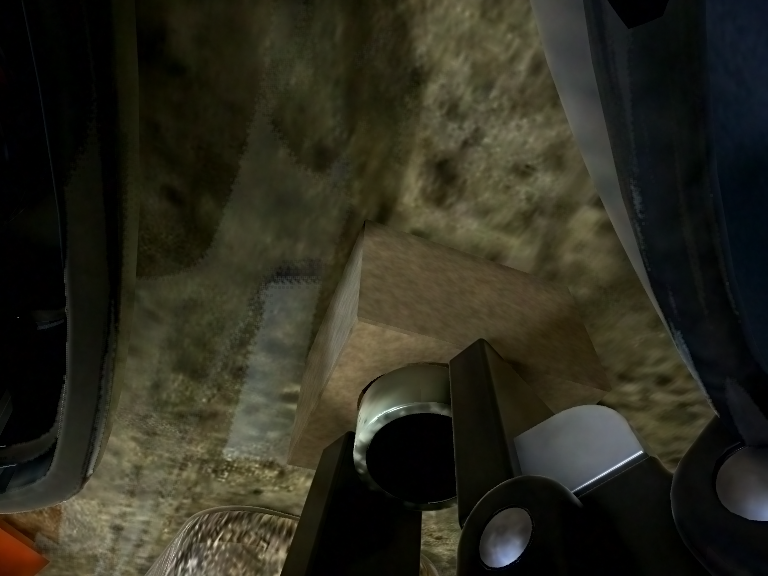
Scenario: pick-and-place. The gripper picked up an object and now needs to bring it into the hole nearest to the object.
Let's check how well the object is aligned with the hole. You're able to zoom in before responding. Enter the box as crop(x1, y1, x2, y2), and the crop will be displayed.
crop(280, 290, 540, 550)
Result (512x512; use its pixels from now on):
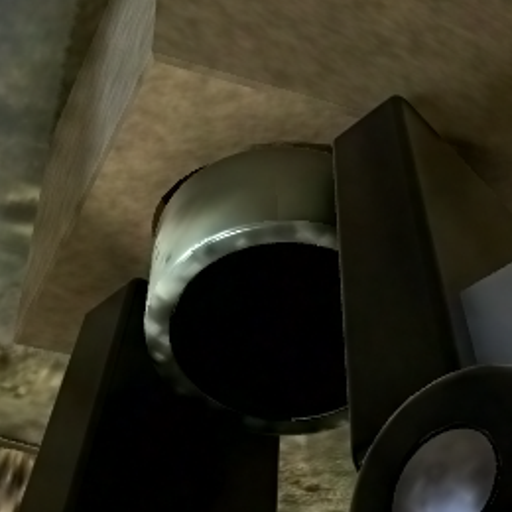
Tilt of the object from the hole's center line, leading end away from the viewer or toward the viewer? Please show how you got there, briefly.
If it were straight, the object would be seen about 55° from end-on
It's seen about 40° from end-on
Its rear end leans 55 - 40 = 15° toward the viewer, so its leading end points away from the viewer
So: Away
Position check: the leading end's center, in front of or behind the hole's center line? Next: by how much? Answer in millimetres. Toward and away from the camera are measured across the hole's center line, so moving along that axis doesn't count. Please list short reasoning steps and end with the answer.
Leading end at [280, 251], hole at [274, 232]
Gap along the axis ≈ 4.6 mm
Pushed straight in, it lands at [278, 211]
Its miss has a component of 20.4 px toward the viewer
Scale that way ≈ 6.13 px/mm
Offset = 20.4 / 6.13 = 3.3 mm
So: 3.3 mm in front
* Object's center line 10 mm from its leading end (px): [285, 329]
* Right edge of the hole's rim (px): [398, 227]
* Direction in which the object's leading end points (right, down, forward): [0.03, -0.41, 0.91]
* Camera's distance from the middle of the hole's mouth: 9.7 cm
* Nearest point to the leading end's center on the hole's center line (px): [276, 271]
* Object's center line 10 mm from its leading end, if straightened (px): [285, 349]
